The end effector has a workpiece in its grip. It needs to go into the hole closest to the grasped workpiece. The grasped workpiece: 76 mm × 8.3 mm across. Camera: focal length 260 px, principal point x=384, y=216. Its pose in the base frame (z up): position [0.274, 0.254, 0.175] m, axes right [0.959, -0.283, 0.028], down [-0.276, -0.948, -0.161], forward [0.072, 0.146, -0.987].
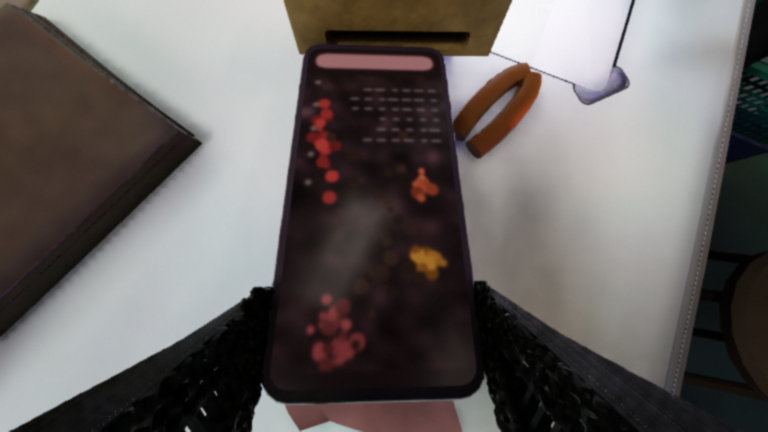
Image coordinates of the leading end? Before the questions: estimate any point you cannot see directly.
x=374, y=50

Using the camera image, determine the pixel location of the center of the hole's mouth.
x=397, y=40

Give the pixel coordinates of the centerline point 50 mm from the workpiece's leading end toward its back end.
x=374, y=124

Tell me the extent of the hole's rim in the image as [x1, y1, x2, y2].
[325, 30, 470, 49]

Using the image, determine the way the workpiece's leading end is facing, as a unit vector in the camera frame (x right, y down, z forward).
[-0.01, -0.94, 0.35]

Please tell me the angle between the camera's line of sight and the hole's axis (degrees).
36 deg

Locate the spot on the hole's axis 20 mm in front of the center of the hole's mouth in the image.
x=399, y=67

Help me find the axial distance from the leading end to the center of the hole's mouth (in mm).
2 mm

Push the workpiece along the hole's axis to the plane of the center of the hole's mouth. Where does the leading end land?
x=374, y=47

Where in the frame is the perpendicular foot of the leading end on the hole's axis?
x=397, y=43

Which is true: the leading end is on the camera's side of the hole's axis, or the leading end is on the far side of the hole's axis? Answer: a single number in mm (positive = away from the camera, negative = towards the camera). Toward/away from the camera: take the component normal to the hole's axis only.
4

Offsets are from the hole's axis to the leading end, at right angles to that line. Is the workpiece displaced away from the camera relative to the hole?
Yes

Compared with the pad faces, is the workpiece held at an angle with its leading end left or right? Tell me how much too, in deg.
0 deg

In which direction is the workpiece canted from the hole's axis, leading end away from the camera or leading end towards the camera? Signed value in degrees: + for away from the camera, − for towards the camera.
0

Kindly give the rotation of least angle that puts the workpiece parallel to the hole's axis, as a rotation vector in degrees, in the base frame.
[0, 0, 0]

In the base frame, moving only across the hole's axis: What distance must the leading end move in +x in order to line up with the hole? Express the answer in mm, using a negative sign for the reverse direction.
12

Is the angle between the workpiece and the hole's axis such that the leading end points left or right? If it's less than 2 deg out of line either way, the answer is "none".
none

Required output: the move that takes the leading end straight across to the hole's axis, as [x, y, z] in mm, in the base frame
[12.2, -2.6, 4.3]

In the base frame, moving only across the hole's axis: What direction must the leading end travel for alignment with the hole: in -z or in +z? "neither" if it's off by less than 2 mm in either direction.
+z
